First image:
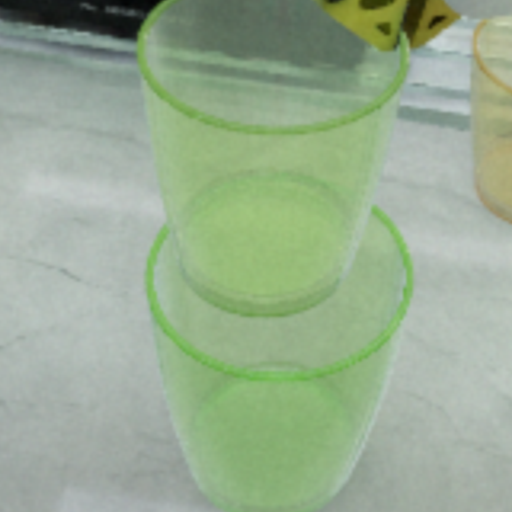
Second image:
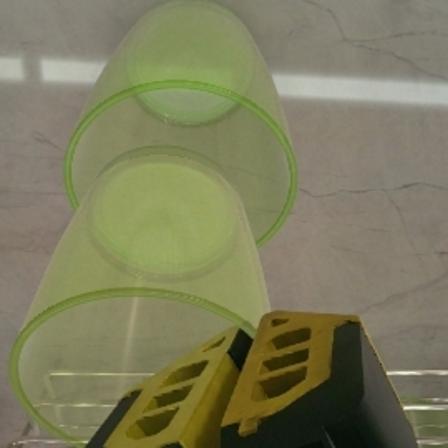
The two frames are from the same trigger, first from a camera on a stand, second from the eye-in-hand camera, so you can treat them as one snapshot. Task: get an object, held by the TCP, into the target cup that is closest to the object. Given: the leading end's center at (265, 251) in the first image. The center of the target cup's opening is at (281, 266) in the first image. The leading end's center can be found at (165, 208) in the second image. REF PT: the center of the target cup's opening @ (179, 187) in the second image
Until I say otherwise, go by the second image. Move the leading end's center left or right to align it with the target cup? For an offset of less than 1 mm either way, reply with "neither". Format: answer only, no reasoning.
right
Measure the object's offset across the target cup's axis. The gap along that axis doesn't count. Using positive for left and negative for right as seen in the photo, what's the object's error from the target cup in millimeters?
+4 mm
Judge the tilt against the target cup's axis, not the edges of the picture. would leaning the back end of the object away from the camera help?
yes
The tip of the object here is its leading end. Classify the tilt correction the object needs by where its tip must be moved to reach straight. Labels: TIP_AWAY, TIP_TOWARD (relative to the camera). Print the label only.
TIP_TOWARD
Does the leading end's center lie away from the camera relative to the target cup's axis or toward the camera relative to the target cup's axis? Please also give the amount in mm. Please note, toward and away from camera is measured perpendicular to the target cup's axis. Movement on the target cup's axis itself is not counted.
away, 3 mm
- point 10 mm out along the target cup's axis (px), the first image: (282, 244)
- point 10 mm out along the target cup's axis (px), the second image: (178, 204)
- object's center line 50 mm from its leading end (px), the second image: (154, 311)
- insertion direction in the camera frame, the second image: [0.05, -0.69, 0.72]
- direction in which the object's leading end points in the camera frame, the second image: [0.05, -0.67, 0.74]
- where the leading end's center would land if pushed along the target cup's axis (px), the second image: (166, 192)
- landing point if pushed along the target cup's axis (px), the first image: (264, 271)
